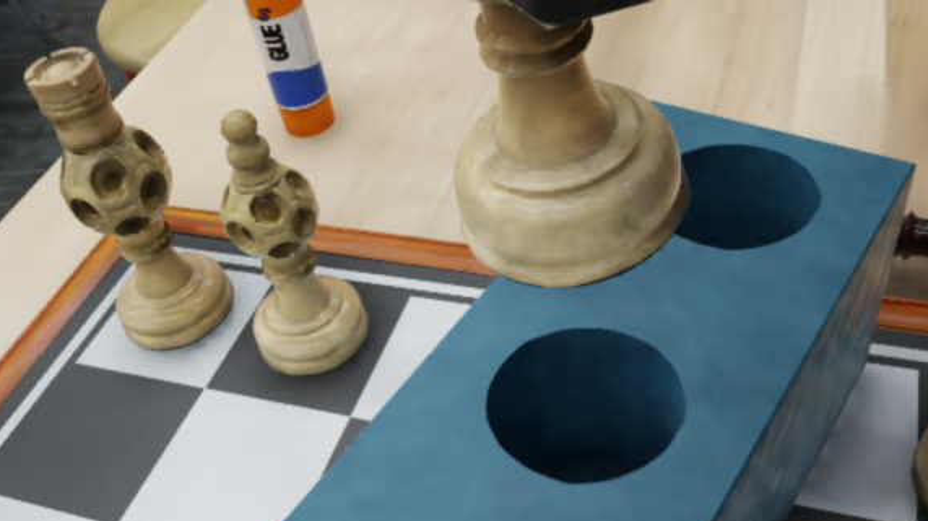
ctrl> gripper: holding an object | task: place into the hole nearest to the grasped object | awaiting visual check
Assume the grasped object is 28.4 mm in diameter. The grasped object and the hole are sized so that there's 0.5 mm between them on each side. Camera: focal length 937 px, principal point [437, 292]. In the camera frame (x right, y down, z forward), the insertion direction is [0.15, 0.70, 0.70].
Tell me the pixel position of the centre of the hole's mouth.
[584, 399]

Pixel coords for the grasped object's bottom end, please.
[573, 205]

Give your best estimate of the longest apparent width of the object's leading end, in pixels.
231

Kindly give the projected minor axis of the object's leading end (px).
156

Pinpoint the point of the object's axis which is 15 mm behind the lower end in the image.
[553, 113]

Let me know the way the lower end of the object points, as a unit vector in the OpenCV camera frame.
[0.26, 0.64, 0.73]

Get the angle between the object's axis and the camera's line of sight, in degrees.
46

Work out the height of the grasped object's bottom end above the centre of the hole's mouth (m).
0.036

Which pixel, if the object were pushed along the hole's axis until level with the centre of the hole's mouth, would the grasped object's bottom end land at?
[585, 383]

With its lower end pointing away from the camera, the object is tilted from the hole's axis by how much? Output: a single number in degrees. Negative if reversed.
4

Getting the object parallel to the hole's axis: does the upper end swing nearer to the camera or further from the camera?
further

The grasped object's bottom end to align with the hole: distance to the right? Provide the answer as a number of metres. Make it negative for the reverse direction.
0.000

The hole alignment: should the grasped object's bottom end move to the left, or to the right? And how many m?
0.000 m

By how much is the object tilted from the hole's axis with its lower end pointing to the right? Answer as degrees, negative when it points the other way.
6

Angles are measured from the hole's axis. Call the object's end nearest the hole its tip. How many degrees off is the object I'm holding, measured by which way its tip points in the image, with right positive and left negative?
6°

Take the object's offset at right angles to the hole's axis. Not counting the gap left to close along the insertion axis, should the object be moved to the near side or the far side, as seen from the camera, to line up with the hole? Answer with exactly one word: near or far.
near

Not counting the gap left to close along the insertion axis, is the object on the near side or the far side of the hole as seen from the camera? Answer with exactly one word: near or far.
far
